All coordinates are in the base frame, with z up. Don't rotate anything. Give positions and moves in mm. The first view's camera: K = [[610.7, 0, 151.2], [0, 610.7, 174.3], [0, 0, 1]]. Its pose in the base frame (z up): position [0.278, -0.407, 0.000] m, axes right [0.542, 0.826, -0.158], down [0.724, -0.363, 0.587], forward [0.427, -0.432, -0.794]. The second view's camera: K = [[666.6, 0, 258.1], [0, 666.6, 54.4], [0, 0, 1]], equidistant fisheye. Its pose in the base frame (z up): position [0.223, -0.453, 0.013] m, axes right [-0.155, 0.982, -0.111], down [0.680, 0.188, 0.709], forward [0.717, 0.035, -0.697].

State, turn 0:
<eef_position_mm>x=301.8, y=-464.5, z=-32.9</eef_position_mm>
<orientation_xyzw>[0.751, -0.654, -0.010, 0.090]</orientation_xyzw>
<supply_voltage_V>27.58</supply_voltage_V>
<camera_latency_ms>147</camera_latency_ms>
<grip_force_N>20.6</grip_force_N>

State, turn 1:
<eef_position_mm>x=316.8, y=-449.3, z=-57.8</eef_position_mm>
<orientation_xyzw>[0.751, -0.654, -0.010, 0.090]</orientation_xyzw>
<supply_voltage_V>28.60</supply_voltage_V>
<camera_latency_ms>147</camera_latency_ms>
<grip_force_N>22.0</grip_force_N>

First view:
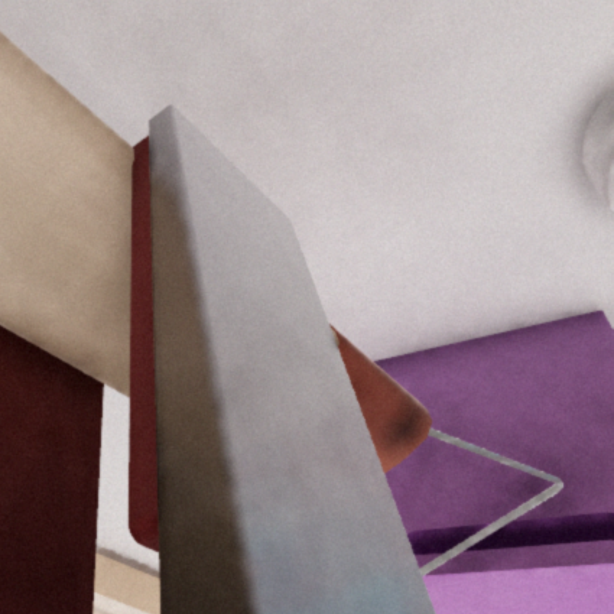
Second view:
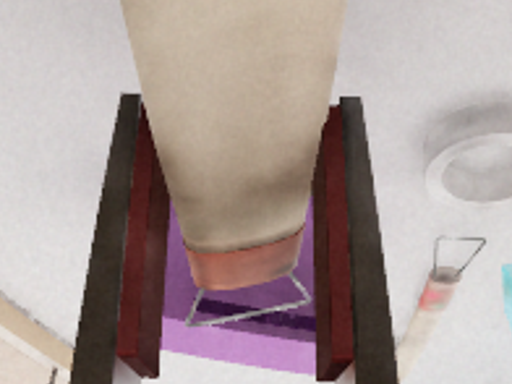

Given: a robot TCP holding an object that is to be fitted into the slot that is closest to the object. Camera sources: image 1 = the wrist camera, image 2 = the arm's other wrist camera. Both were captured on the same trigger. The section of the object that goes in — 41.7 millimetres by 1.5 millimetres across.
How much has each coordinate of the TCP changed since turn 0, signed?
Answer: x=15.0, y=15.2, z=-24.9
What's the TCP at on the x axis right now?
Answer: 316.8 mm
